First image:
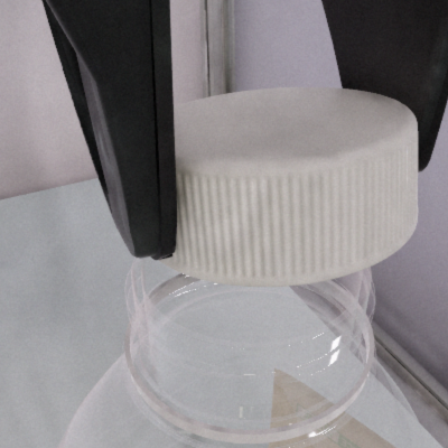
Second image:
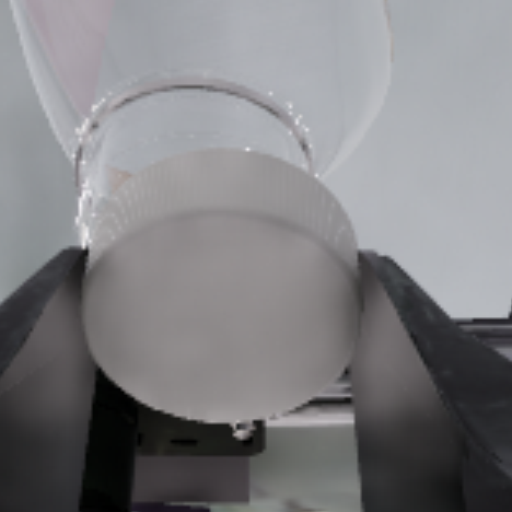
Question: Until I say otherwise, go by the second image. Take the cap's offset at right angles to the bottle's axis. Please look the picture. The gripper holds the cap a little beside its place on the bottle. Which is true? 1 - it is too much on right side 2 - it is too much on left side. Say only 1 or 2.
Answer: 1

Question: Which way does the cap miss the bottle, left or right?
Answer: right

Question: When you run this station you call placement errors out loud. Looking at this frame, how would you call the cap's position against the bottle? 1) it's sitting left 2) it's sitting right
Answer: 2

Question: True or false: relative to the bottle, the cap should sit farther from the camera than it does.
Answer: True

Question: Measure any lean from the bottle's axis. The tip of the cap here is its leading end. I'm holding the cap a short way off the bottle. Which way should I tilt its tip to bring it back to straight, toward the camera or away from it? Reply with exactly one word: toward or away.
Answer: toward

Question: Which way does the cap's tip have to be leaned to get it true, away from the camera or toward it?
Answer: Toward
